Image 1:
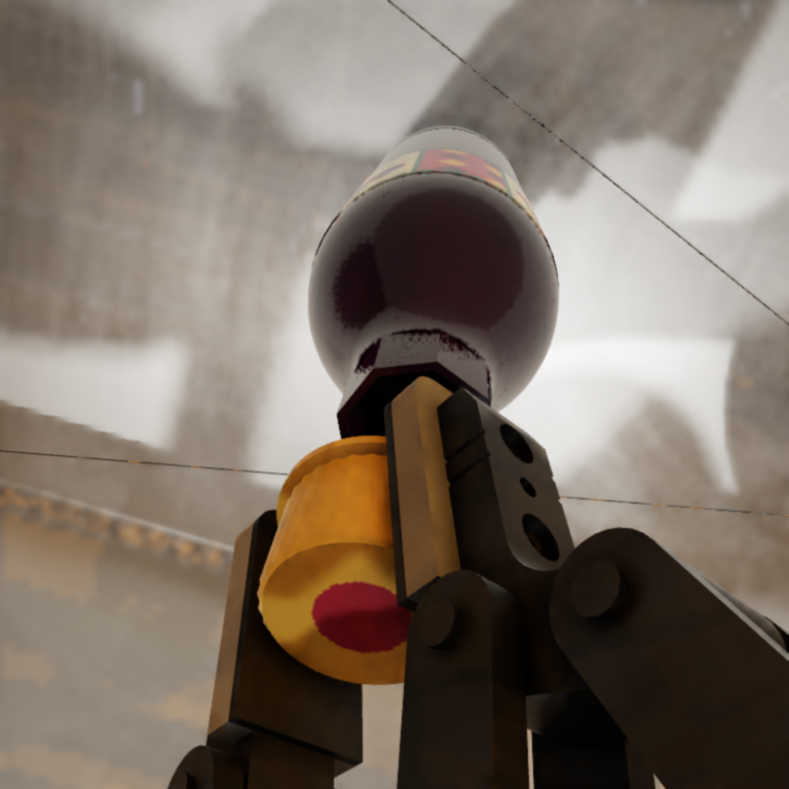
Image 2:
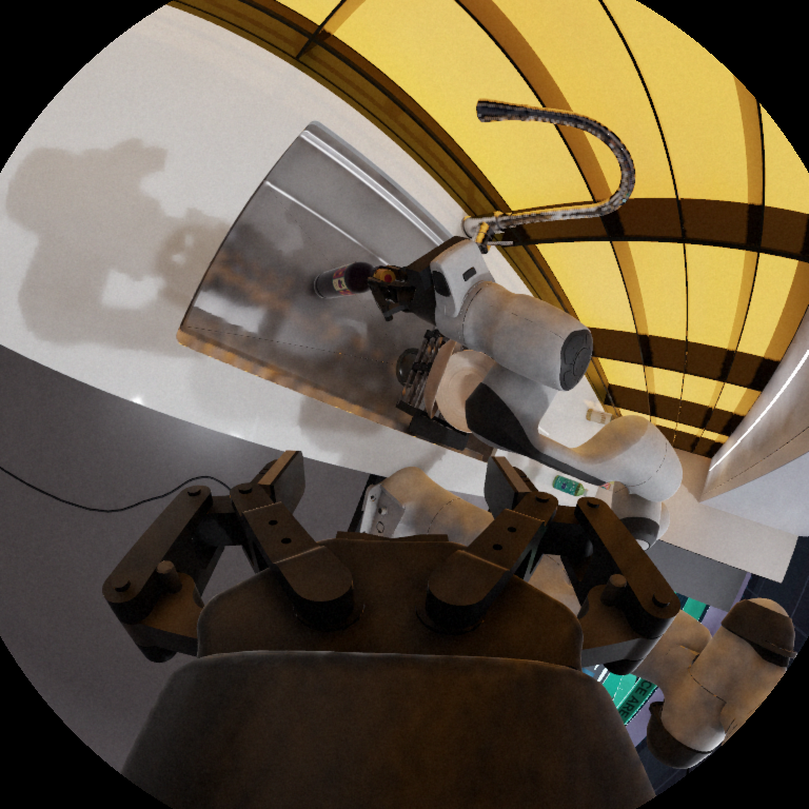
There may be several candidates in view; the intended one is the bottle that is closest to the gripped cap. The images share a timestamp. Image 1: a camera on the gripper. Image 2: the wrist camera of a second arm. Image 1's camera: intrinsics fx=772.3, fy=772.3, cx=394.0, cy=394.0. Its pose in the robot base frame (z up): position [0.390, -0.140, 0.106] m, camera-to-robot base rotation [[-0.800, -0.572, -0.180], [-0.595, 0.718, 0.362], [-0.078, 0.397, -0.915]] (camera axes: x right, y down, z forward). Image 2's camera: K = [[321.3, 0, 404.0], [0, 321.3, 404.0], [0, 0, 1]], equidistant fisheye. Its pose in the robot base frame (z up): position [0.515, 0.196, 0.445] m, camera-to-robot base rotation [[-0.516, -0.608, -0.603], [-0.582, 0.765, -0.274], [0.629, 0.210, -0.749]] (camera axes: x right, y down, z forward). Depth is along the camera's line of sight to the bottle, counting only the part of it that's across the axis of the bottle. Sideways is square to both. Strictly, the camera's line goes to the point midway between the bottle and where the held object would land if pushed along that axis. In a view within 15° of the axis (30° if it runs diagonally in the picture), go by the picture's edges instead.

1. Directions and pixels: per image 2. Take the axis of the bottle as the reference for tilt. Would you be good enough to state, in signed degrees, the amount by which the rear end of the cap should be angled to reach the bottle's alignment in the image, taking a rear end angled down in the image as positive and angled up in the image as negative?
-7.2°
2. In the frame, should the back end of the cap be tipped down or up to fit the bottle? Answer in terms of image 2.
up
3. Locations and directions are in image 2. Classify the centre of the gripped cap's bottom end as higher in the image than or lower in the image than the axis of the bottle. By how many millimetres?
lower, 8 mm
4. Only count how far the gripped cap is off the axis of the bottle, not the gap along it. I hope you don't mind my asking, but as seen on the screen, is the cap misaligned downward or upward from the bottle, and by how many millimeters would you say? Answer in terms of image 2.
Downward, 8 mm
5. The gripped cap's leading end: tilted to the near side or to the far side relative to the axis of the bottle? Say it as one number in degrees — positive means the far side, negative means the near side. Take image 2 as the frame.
+5.7
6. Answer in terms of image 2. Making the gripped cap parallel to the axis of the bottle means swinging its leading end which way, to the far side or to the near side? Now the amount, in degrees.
near side, 5.7 degrees
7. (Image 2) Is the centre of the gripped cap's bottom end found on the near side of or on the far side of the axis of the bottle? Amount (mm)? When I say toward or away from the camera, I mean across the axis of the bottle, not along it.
near side, 9 mm
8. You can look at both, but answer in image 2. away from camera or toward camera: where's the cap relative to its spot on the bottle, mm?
toward camera, 9 mm
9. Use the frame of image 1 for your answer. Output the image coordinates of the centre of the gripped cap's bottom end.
(381, 520)
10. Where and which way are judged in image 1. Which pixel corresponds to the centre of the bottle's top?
(415, 435)
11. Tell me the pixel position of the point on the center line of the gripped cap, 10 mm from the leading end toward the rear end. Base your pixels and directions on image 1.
(372, 566)
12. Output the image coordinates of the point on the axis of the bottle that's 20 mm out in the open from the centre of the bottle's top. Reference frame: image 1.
(408, 500)
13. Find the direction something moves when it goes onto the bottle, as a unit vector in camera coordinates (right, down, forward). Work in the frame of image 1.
[0.08, -0.40, 0.91]
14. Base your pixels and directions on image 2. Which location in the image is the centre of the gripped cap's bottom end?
(381, 278)
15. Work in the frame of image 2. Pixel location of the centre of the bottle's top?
(382, 272)
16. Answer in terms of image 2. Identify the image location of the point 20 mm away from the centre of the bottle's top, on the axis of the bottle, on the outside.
(389, 271)
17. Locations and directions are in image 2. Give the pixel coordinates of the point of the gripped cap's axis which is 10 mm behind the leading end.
(384, 278)
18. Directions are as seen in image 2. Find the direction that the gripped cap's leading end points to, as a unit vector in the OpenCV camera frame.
[-0.57, -0.36, 0.74]
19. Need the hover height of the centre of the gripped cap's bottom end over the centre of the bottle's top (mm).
7 mm
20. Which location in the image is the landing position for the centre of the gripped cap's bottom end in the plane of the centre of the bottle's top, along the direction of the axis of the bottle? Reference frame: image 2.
(379, 278)
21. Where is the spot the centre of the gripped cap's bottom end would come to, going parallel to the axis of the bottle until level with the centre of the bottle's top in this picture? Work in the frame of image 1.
(385, 496)
